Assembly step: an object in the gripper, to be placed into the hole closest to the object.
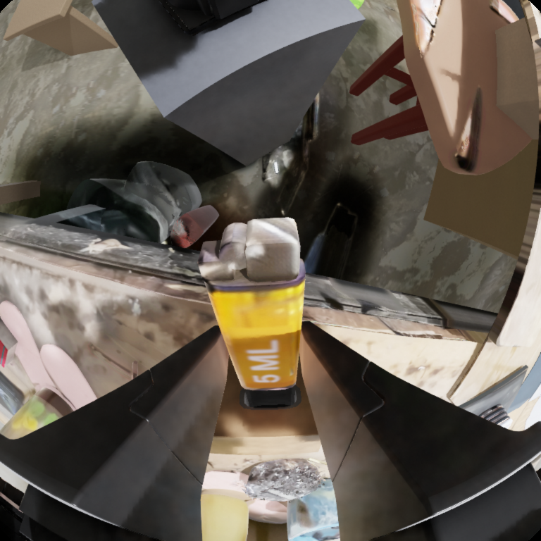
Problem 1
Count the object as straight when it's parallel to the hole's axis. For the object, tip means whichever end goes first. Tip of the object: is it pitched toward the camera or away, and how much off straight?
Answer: Away, 7°
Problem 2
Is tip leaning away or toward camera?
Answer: away
